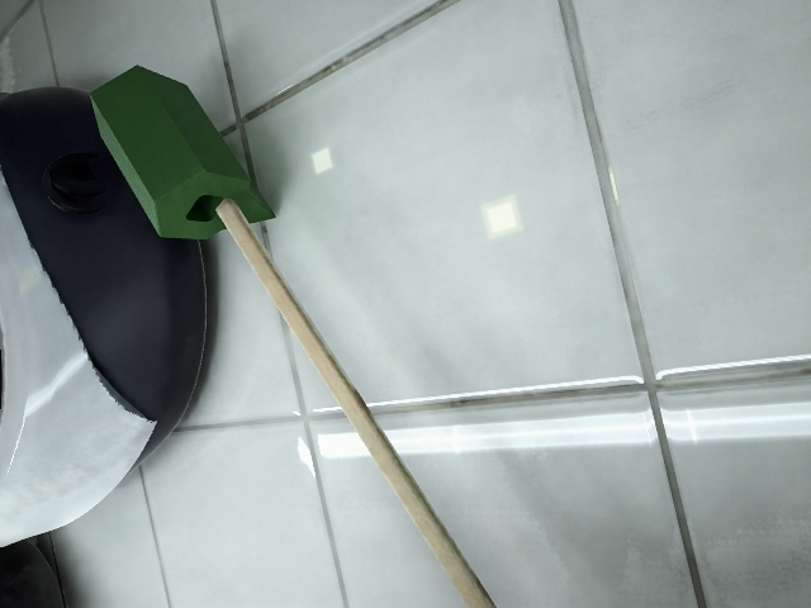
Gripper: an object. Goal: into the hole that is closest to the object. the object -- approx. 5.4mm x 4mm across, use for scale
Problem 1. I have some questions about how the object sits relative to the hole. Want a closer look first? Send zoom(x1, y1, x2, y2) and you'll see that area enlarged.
zoom(130, 110, 310, 290)
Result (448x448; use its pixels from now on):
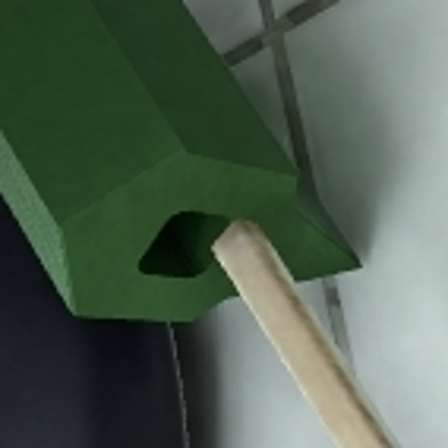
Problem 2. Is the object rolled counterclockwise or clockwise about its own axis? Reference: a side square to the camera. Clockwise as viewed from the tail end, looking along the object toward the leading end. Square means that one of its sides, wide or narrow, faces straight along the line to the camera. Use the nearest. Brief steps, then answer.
Across its leading end, its midline runs from [222, 252] to [249, 221]
Square to the camera, that would run from [214, 248] to [256, 226]
So it's rolled about 32° counterclockwise
Answer: Counterclockwise
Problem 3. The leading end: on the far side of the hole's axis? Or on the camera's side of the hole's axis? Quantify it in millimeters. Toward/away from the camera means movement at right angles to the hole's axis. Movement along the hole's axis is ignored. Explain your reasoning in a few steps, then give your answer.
Leading end at [235, 237], hole at [188, 245]
Gap along the axis ≈ 4.4 mm
Pushed straight in, it lands at [217, 209]
Its miss has a component of 19.6 px towards the camera
Scale that way ≈ 5.42 px/mm
Offset = 19.6 / 5.42 = 3.6 mm
Answer: Camera's side, 3.6 mm
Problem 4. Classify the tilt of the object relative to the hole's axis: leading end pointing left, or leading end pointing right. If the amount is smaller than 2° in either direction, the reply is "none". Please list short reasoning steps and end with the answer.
Leading end at [235, 237]
20 mm back along its center line: [320, 369]
If it were straight, that would be at [320, 369]
The difference has a component of 0.3 px left
At about 9.11 px/mm, that's 0.3 / 9.11 = 0.0 mm
Its tail end leans asin(0.0 / 20) = 0° that way
Answer: none
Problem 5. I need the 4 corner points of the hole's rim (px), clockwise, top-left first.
[175, 208], [243, 219], [199, 279], [131, 273]
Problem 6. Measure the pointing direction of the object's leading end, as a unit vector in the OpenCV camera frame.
[-0.57, -0.79, 0.21]
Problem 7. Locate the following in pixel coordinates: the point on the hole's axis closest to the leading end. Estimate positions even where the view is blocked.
[205, 273]
